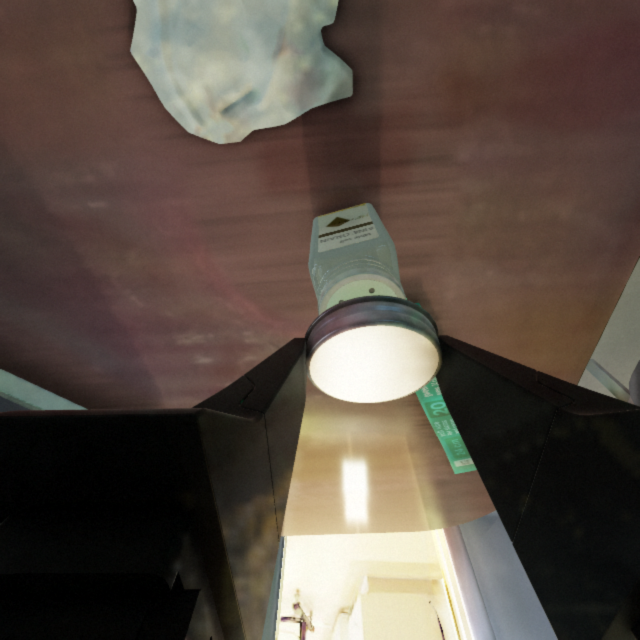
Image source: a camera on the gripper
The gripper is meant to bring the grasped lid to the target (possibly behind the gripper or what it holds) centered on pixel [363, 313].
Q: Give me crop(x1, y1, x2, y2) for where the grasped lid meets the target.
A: crop(240, 180, 500, 440)
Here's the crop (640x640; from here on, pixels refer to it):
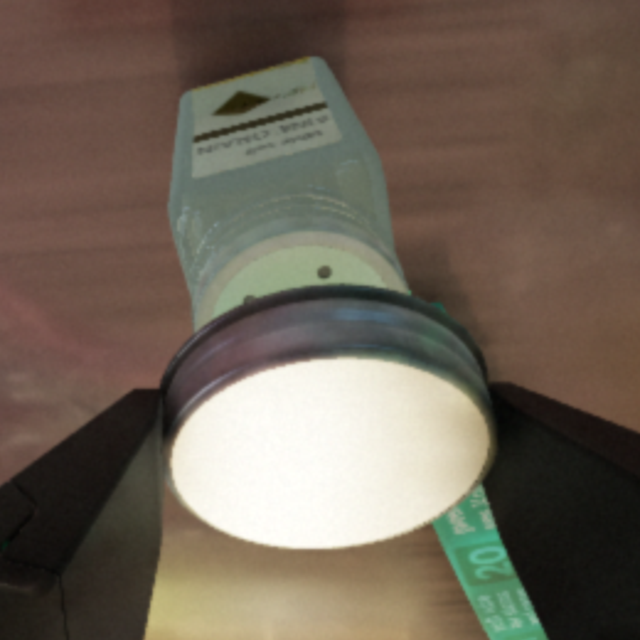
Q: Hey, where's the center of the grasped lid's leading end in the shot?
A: (319, 404)
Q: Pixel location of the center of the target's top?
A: (304, 329)
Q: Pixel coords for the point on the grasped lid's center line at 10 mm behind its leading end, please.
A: (326, 463)
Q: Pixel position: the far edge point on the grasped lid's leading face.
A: (338, 494)
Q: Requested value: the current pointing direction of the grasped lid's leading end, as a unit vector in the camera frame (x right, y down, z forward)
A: [0.02, -0.71, 0.70]
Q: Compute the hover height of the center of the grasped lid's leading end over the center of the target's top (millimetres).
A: 31 mm
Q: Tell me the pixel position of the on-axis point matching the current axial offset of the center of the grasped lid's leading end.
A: (327, 445)
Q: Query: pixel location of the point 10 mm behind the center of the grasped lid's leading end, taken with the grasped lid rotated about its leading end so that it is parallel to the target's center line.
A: (328, 451)
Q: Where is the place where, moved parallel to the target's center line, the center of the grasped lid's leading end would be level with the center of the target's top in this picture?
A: (296, 293)
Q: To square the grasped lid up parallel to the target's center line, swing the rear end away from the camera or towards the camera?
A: towards
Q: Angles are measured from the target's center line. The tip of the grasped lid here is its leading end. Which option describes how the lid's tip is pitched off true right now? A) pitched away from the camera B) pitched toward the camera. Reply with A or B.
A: B
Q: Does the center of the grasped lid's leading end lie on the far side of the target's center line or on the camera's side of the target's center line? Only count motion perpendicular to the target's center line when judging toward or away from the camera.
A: camera's side
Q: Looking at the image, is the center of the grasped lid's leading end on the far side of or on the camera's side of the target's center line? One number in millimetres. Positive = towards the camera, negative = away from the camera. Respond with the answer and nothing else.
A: 8
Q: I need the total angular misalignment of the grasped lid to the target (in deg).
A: 12 degrees
